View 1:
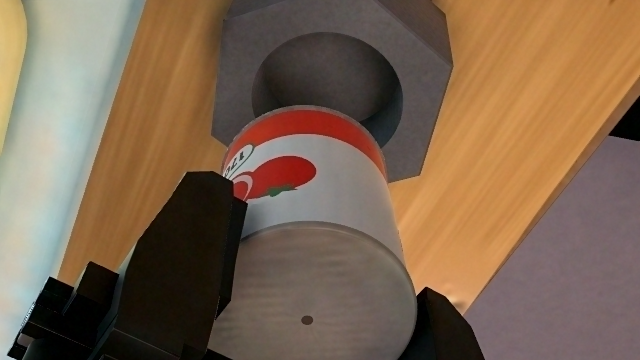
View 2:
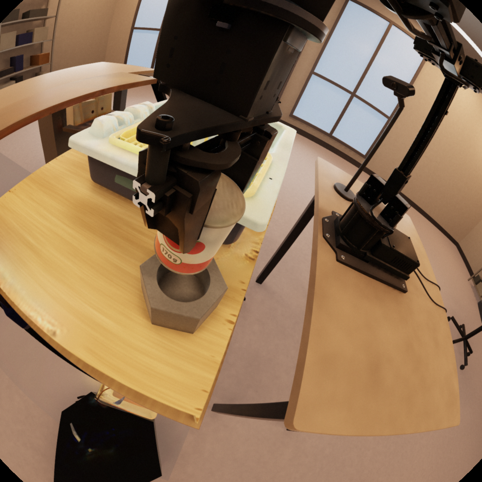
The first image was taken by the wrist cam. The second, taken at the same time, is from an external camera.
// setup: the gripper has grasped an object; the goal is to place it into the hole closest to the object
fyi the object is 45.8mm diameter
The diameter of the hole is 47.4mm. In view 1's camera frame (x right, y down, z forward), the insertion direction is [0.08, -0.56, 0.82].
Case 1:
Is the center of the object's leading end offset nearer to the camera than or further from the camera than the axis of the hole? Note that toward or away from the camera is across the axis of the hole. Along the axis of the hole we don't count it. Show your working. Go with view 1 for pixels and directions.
View 1: leading end at [304, 180], hole at [326, 103]
View 2: leading end at [184, 247], hole at [183, 277]
Let g be the gap along the axis, d the offset away from view 1's camera, and s the offset to the right in view 1
s ≈ -3.0 mm
In view 1 it looks 21.9 mm out along the axis: 0.48 g + 0.88 d + 0.01 s = 21.9
In view 2 it looks -4.8 mm across the axis (right is positive): -1.0 d + 0.03 s = -4.8
Solving: g = 37.1 mm, d = 4.7 mm
Final answer: further

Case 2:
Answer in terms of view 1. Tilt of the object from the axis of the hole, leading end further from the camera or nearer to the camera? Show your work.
Leading end at [304, 180]
50 mm back along its center line: [306, 293]
If it were straight, that would be at [282, 308]
The difference has a component of 17.1 px nearer to the camera
At about 3.34 px/mm, that's 17.1 / 3.34 = 5.1 mm
Its back end leans asin(5.1 / 50) = 6° that way, so its leading end points further from the camera
Final answer: further

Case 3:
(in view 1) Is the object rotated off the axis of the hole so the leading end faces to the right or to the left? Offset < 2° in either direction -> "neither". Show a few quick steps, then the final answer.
Leading end at [304, 180]
50 mm back along its center line: [306, 293]
If it were straight, that would be at [282, 308]
The difference has a component of 22.0 px to the right
At about 4.58 px/mm, that's 22.0 / 4.58 = 4.8 mm
Its back end leans asin(4.8 / 50) = 6° that way, so its leading end points to the left
Final answer: left

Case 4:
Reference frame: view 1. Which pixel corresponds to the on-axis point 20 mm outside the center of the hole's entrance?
[321, 136]

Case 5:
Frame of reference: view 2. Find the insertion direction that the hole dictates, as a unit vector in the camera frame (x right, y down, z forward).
[-0.32, 0.63, 0.70]

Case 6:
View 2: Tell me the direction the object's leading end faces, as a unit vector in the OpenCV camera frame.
[-0.41, 0.53, 0.74]

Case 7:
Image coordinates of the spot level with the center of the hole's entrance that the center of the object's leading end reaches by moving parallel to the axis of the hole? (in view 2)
[179, 273]

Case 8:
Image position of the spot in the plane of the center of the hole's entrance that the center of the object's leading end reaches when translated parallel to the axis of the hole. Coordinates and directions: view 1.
[315, 114]

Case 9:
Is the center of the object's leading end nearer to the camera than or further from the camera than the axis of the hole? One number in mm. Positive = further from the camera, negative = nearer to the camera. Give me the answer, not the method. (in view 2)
3.0
